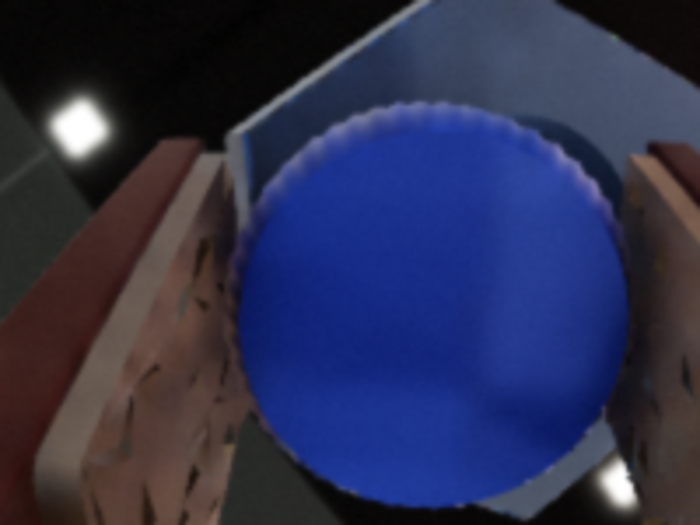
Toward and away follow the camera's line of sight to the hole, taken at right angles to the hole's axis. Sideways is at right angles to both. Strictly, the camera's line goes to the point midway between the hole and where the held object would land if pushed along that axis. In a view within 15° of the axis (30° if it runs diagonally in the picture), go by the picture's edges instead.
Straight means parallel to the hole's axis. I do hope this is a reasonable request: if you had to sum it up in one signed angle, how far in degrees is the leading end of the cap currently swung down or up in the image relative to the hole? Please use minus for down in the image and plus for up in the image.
+9°

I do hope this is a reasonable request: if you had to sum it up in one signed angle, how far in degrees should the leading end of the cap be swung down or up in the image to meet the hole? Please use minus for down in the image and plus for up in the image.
-9°

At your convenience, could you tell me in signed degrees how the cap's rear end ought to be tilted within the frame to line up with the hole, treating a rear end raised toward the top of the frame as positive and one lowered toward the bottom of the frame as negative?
+9°

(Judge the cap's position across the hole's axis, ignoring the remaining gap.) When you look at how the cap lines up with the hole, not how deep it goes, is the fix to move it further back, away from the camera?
Yes

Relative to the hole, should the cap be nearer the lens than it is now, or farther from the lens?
Farther

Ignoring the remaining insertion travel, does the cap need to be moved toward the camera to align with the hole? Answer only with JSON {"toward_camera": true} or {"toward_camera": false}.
{"toward_camera": false}

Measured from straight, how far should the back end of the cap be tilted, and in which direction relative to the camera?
11°, away from the camera

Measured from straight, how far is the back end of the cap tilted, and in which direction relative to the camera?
11°, toward the camera

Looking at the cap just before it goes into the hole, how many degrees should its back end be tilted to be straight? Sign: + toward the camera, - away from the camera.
-11°
